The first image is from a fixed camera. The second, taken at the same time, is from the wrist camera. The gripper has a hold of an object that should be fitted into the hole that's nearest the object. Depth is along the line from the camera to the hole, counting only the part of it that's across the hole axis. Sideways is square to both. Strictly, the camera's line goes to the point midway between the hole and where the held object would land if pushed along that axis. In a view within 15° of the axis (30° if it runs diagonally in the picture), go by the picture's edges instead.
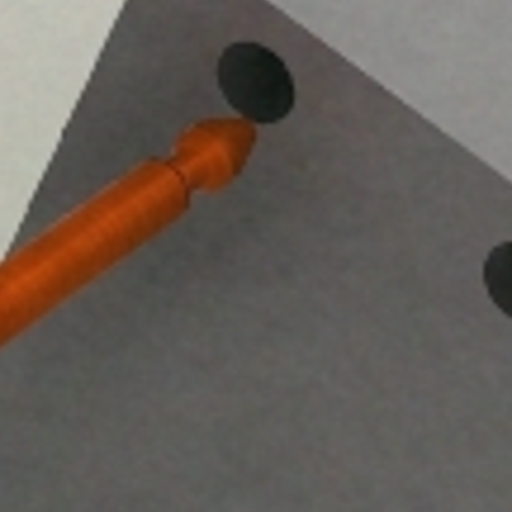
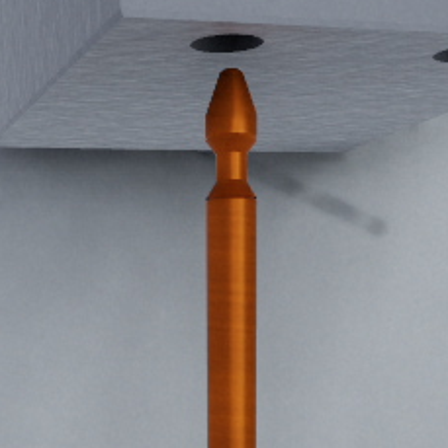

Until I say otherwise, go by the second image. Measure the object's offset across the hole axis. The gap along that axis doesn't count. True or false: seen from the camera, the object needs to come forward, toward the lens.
True
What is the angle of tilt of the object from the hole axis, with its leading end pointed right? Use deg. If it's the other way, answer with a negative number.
+1.5
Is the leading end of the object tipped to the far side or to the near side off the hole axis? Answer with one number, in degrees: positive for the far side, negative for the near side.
+1.1
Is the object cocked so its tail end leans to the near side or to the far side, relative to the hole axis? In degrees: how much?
1.1 deg to the near side
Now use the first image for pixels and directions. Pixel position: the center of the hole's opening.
(255, 82)
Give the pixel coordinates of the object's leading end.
(246, 128)
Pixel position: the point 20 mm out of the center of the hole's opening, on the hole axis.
(110, 195)
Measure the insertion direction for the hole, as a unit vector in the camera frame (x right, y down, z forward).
[0.51, -0.41, 0.75]
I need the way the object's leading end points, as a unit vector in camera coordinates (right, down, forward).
[0.53, -0.39, 0.75]
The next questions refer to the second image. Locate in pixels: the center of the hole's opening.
(226, 43)
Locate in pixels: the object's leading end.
(231, 69)
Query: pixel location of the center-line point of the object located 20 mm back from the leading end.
(231, 290)
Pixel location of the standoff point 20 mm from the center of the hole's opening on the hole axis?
(232, 271)
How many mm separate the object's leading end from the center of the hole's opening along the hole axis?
1.6 mm
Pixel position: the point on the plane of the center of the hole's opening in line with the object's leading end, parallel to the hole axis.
(230, 51)
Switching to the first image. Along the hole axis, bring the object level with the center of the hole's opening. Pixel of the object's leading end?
(257, 119)
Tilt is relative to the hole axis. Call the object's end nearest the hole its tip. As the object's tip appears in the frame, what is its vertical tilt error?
Tip tilted down
